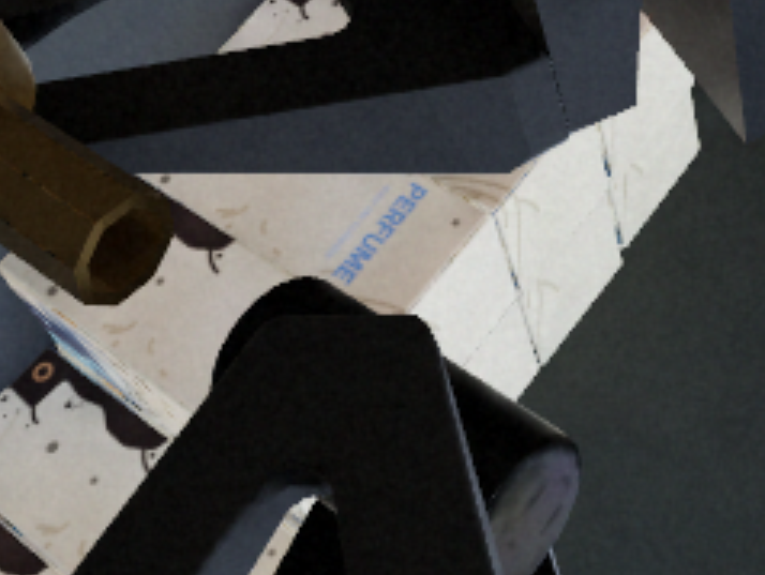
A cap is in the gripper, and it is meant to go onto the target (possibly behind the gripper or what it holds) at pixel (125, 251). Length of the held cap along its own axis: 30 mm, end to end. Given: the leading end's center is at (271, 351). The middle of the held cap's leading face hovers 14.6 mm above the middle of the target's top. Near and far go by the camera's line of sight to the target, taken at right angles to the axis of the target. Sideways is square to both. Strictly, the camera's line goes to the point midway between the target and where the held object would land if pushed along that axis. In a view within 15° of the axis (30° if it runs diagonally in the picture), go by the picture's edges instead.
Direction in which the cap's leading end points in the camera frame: [-0.75, -0.38, 0.54]
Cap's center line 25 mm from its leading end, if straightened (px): (488, 500)
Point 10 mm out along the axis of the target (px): (201, 303)
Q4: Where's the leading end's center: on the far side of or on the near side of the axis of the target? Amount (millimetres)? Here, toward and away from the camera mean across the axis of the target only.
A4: Far side, 6.7 mm
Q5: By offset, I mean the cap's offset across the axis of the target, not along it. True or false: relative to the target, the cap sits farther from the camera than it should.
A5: True
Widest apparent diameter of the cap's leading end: 180 px
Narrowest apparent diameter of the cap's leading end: 98 px
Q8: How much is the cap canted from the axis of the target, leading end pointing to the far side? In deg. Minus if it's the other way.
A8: +3
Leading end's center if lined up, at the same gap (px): (238, 329)
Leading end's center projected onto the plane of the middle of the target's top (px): (161, 275)
